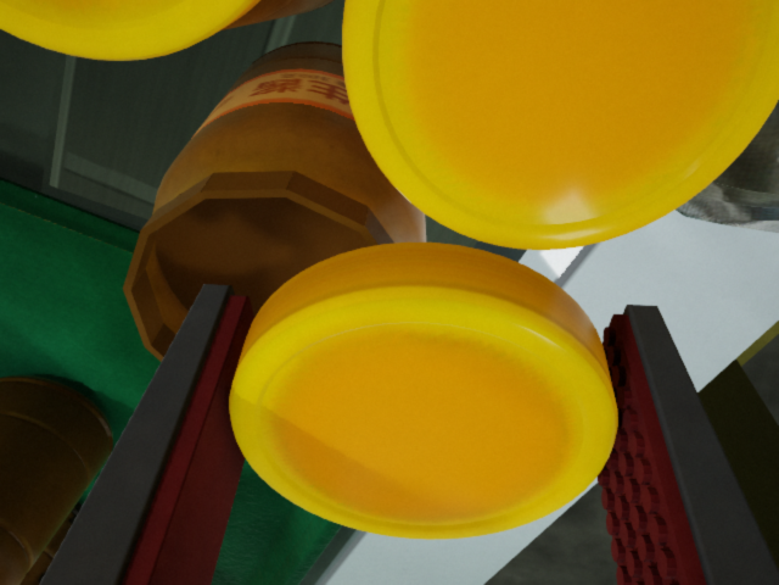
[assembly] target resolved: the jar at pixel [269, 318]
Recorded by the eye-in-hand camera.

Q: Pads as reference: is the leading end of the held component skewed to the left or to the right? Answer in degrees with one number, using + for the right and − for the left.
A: 0

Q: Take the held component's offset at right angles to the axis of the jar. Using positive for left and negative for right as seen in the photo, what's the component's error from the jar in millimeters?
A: -27.7 mm

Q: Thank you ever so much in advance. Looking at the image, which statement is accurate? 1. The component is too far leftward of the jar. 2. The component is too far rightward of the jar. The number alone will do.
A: 2

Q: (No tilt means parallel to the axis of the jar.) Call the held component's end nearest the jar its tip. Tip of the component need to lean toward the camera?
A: No

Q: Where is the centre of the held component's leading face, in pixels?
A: x=420, y=389

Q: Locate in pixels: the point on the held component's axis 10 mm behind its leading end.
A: x=418, y=439

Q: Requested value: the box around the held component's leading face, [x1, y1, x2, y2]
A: [243, 242, 605, 490]

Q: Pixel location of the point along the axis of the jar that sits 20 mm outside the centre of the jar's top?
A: x=242, y=398

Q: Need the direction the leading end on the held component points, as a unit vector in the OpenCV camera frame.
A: [0.07, -0.63, 0.77]

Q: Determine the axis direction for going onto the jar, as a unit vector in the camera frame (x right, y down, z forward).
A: [0.05, -0.58, 0.81]

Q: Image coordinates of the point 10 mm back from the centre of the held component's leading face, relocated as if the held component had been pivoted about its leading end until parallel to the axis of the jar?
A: x=420, y=436

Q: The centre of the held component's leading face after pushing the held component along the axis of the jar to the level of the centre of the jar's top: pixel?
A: x=420, y=337
